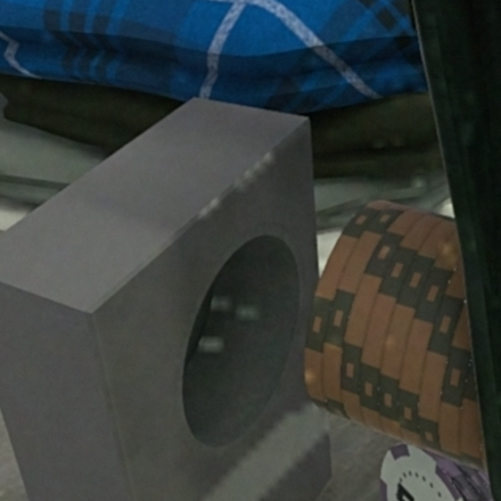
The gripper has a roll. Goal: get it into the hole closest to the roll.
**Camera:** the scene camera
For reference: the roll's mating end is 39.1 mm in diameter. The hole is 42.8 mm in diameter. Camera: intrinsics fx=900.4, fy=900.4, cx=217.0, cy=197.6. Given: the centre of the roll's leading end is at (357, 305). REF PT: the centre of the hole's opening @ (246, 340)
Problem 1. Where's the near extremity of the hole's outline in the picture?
(192, 327)

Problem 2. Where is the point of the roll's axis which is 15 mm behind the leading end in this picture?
(436, 330)

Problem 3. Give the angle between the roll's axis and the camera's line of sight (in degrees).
68.7 deg

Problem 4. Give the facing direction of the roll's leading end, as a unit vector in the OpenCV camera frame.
[-0.82, -0.22, 0.52]

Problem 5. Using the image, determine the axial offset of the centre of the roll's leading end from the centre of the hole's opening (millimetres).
22.0 mm

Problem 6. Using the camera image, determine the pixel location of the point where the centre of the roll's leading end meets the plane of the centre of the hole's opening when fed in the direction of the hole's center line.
(253, 275)

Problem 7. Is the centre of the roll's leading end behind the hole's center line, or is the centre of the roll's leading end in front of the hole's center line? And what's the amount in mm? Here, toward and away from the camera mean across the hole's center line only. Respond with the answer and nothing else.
in front, 5.3 mm

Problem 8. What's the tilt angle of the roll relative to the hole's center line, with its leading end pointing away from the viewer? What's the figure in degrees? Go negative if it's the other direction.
0.1
